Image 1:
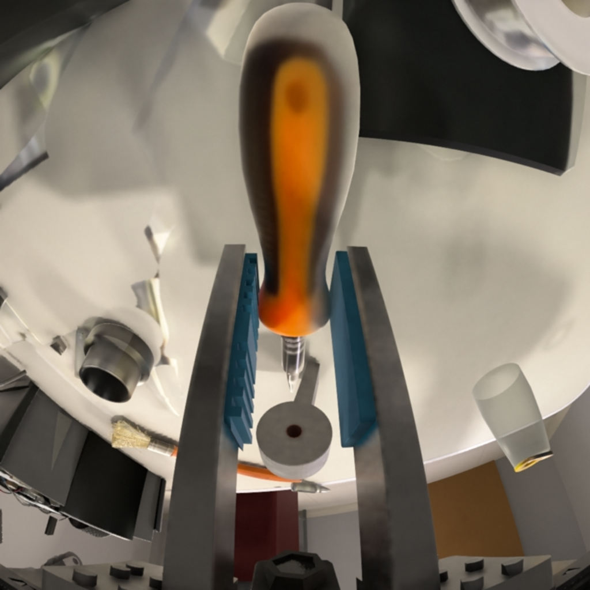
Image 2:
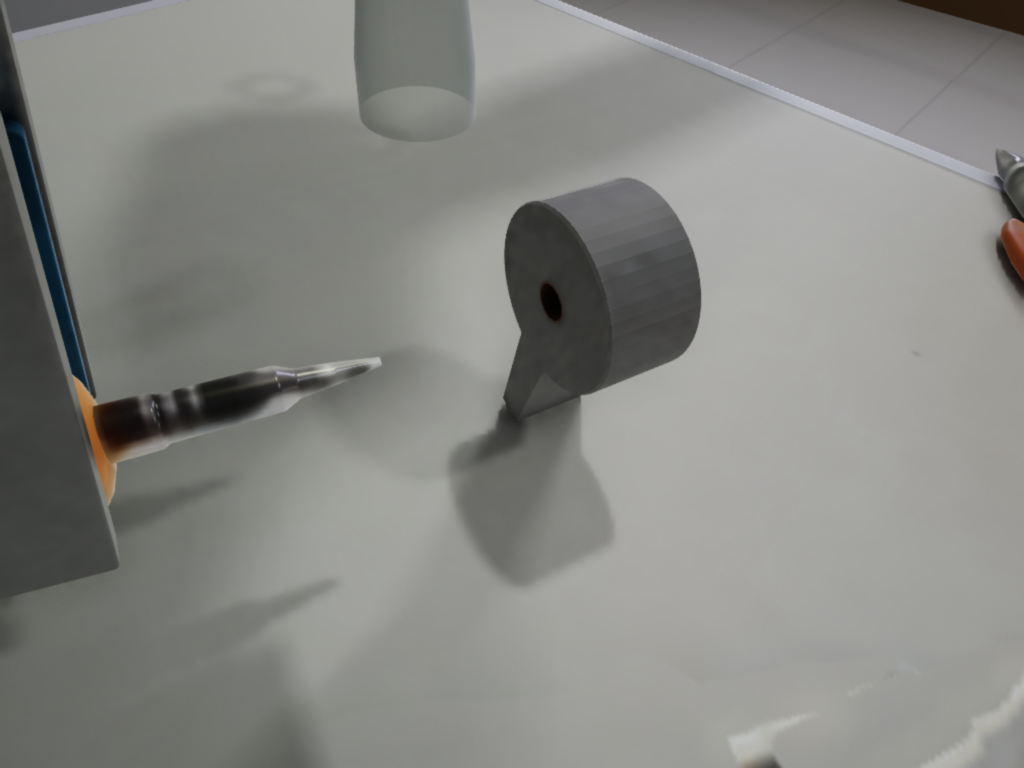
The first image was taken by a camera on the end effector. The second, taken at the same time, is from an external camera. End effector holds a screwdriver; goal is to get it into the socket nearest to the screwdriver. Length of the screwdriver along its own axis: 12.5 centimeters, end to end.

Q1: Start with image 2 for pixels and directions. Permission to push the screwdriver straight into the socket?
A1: Not yet. Tilt the screwdriver's tail end 4° down in the image, pivoting on its leading end. Then slide it straight in.
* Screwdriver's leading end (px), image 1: [292, 391]
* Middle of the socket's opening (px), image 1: [294, 431]
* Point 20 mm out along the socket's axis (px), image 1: [293, 410]
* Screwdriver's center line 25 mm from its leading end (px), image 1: [293, 352]
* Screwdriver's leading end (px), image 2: [379, 361]
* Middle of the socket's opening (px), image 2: [550, 302]
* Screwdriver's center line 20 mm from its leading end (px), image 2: [261, 392]
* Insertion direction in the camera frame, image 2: [0.87, -0.33, 0.36]
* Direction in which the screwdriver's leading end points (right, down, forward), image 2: [0.88, -0.27, 0.39]
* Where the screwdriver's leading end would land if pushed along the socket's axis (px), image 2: [552, 303]
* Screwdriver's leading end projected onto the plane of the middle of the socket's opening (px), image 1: [293, 431]
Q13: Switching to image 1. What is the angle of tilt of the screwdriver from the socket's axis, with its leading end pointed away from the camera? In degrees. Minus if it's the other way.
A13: 4
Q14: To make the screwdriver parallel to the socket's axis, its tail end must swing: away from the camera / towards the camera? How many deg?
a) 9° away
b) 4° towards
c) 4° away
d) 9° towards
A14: c
